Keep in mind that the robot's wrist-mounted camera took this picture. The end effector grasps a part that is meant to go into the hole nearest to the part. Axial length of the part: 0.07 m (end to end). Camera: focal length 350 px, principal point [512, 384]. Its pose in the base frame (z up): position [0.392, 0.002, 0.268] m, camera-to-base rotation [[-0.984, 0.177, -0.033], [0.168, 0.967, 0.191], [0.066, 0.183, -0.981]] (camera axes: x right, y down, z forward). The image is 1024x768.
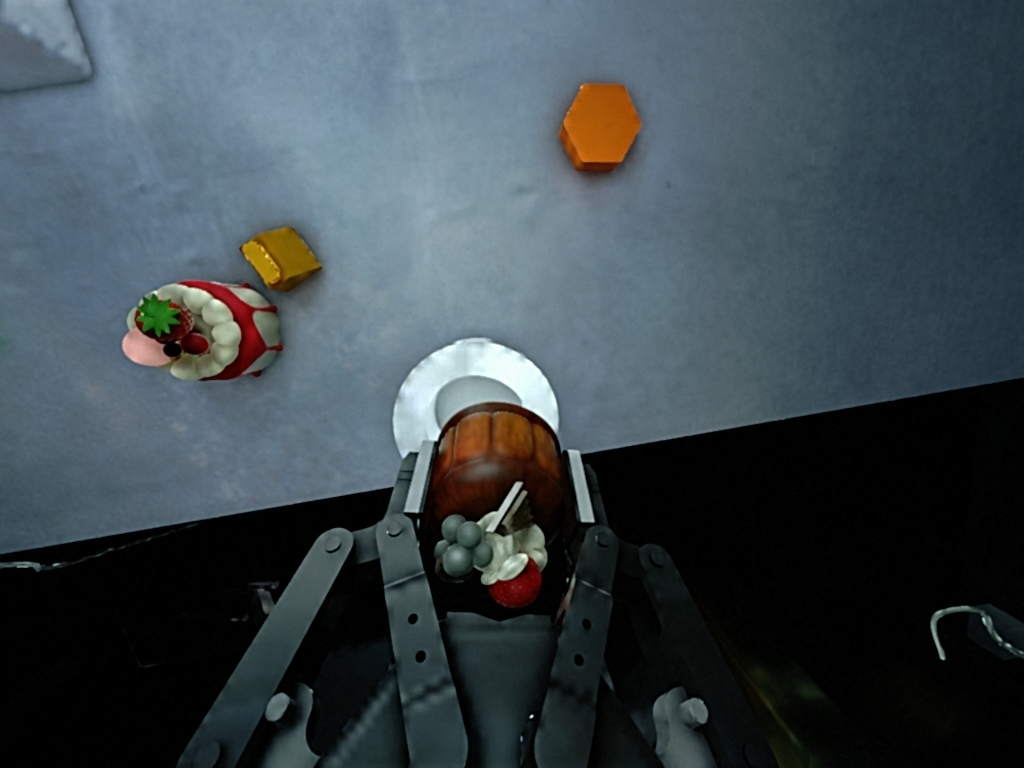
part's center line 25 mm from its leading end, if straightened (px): [499, 478]
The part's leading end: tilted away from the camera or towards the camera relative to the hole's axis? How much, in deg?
12.2 deg towards
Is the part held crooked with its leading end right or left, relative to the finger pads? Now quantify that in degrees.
1.7 deg right
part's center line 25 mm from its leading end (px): [496, 488]
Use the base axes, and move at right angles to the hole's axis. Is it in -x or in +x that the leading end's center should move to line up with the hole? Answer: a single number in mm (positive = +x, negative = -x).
11.8
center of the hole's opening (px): [477, 424]
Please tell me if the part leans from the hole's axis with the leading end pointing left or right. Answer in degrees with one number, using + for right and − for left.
2.6
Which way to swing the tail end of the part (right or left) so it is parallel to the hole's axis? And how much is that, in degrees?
2.6 deg right
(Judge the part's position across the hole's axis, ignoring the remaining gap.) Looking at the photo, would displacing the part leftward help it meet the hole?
Yes
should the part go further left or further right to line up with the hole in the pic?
further left
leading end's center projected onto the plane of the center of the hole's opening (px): [495, 426]
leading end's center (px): [498, 456]
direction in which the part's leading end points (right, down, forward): [-0.01, -0.38, 0.92]
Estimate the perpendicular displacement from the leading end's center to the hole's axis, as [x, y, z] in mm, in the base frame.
[11.8, -3.2, 0.0]
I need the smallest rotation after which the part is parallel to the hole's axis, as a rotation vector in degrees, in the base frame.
[11, -5, 0]
